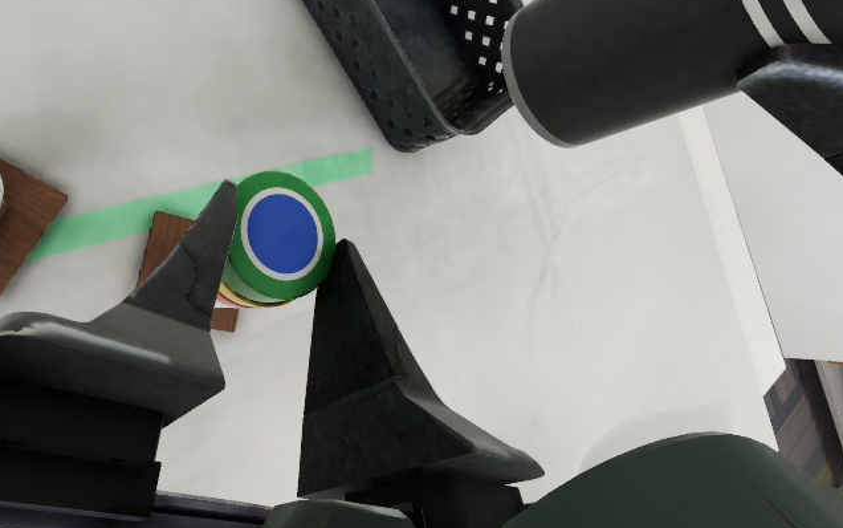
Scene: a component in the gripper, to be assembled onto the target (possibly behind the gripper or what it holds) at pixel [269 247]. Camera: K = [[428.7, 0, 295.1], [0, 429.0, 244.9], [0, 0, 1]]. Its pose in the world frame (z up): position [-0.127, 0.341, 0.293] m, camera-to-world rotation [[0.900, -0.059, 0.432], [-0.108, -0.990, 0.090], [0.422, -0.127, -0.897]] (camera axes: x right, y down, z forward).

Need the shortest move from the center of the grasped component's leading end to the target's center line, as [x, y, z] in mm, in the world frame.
[2.7, -1.9, 0.0]

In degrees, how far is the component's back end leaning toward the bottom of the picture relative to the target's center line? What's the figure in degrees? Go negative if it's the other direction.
-1

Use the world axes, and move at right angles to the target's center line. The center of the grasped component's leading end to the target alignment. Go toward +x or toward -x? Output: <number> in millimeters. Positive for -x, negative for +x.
-2.7

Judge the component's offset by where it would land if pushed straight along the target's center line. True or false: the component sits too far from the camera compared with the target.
False

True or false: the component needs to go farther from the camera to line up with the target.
True

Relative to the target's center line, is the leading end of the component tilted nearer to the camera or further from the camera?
nearer

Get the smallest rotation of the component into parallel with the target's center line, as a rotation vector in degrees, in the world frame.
[2, -7, 0]

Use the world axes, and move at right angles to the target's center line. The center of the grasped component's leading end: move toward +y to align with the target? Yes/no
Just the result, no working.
no
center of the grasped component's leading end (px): (264, 241)
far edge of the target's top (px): (318, 229)
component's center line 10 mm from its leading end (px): (279, 235)
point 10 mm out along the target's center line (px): (281, 243)
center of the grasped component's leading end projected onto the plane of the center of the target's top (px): (261, 242)
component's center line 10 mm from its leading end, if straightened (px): (276, 236)
